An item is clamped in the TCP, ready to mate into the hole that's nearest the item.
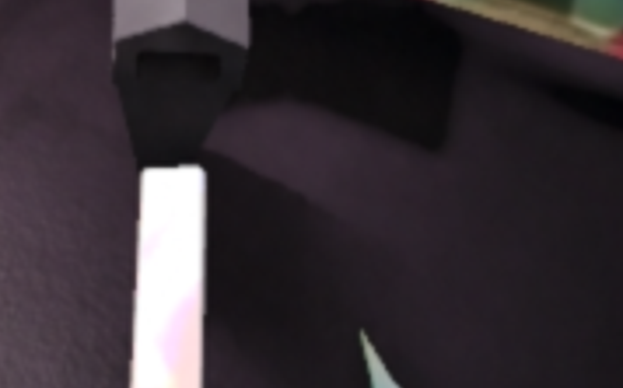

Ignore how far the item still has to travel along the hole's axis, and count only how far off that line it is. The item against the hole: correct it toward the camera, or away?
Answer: toward the camera

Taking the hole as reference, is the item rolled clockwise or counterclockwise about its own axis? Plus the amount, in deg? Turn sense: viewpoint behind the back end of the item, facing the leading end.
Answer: Counterclockwise, 8.6°

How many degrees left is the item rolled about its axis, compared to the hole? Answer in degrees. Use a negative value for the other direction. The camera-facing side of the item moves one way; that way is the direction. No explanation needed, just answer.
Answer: 8.6

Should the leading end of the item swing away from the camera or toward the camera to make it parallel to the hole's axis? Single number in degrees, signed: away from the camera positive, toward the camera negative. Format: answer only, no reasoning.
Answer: -9.1

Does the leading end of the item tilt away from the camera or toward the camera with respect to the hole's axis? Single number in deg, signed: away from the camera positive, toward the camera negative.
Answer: 9.1
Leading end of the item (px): (173, 173)
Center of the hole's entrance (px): (178, 66)
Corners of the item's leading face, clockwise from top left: (141, 166), (204, 164), (205, 180), (143, 181)
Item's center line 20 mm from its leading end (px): (171, 259)
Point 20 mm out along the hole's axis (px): (176, 155)
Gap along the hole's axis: 21.1 mm
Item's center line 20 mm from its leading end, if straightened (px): (171, 267)
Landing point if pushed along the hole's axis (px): (175, 80)
